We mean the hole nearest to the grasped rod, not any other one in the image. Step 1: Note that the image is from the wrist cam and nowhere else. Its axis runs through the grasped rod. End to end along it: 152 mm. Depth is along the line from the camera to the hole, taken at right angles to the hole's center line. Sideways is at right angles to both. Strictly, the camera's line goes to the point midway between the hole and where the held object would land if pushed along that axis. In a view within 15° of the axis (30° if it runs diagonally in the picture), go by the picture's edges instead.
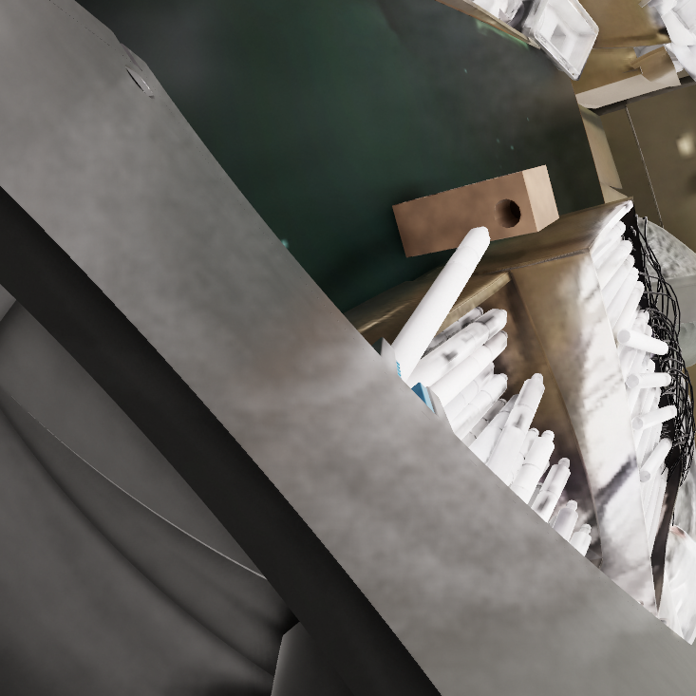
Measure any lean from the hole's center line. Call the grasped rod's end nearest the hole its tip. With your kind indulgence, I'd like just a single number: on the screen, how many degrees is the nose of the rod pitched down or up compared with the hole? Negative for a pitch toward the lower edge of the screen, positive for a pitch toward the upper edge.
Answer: +15°
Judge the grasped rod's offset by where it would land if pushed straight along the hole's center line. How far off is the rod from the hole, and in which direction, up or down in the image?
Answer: 3.1 mm down
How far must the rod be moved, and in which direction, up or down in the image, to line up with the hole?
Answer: 3.1 mm up
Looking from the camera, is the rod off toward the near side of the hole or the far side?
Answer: Far side
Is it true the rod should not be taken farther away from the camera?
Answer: Yes
